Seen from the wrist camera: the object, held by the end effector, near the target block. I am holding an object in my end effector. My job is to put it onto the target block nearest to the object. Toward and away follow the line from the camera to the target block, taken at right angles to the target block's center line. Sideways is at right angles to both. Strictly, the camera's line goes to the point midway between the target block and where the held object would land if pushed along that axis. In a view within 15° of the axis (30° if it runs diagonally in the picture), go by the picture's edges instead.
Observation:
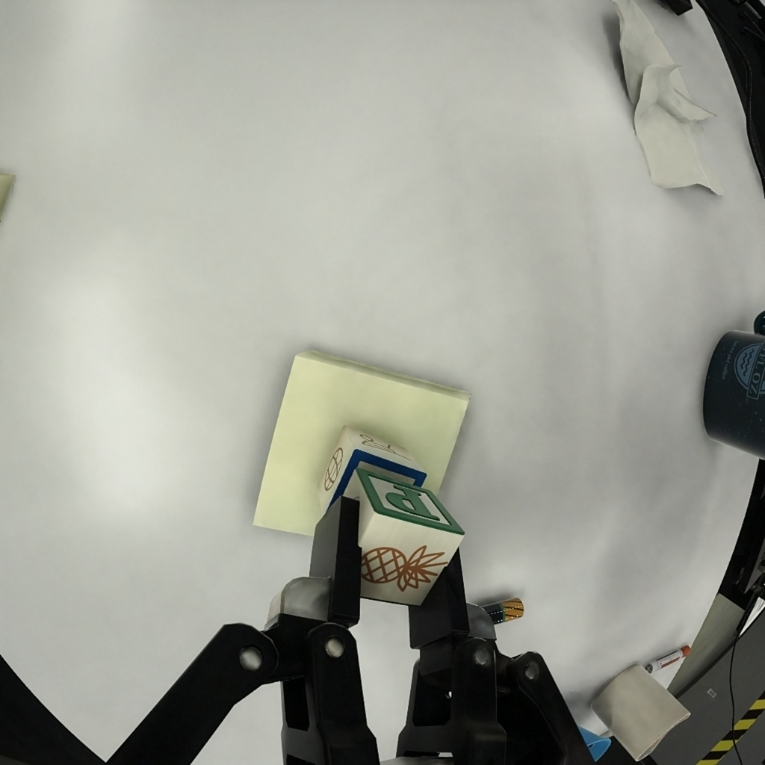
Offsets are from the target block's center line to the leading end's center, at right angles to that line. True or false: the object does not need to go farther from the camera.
True
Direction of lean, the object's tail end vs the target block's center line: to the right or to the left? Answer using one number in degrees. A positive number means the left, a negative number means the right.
0
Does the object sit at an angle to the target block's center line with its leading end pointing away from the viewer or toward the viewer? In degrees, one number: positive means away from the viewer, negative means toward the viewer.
-1
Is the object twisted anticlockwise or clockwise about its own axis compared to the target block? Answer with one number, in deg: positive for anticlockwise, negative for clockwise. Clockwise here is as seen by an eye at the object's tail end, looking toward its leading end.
0
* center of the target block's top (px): (376, 497)
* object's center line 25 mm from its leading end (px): (396, 556)
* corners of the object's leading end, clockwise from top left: (355, 466), (431, 490), (396, 556), (322, 538)
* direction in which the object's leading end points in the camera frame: [-0.24, -0.19, 0.95]
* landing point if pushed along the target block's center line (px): (373, 506)
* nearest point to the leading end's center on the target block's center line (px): (380, 505)
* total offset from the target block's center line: 4 mm
